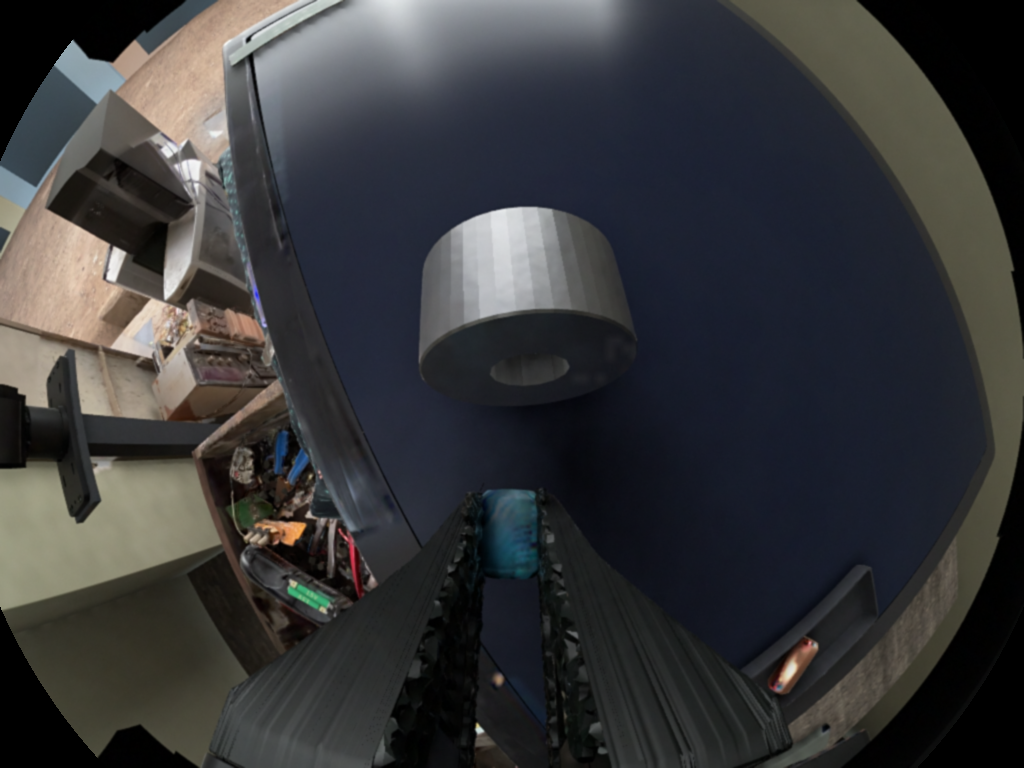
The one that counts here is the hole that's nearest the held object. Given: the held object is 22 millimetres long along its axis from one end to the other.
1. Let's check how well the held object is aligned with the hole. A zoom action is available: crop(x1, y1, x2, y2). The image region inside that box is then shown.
crop(330, 280, 710, 660)
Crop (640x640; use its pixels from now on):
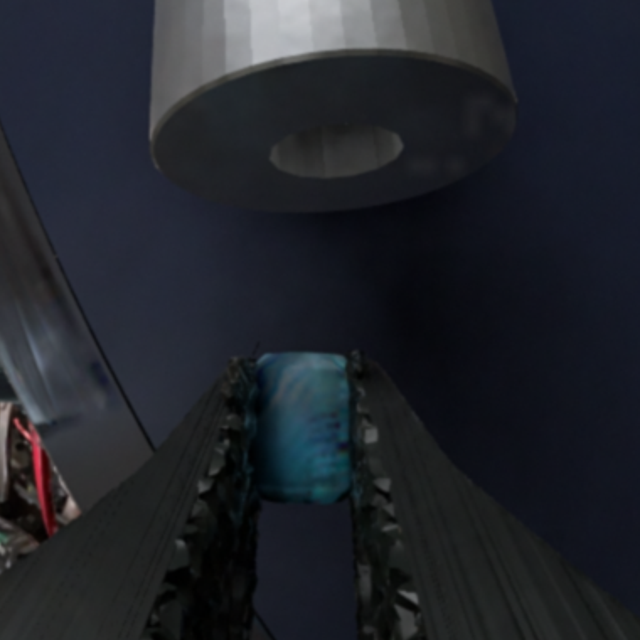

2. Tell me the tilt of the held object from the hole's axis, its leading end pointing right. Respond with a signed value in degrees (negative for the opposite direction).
+5

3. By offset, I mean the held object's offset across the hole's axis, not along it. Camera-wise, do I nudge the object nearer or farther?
nearer

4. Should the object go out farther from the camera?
No

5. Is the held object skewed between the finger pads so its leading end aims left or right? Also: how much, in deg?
Right, 1 degree

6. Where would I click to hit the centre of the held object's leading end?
(304, 356)

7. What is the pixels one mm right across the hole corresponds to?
6.4

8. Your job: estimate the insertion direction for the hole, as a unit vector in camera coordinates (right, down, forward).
[-0.08, -0.93, 0.37]

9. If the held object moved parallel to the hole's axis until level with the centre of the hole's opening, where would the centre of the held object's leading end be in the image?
(290, 174)

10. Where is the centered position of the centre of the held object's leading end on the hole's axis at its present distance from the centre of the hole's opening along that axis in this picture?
(356, 347)

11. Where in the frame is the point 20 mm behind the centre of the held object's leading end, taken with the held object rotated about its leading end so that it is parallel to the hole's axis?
(314, 486)

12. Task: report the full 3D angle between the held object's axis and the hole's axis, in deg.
5 degrees
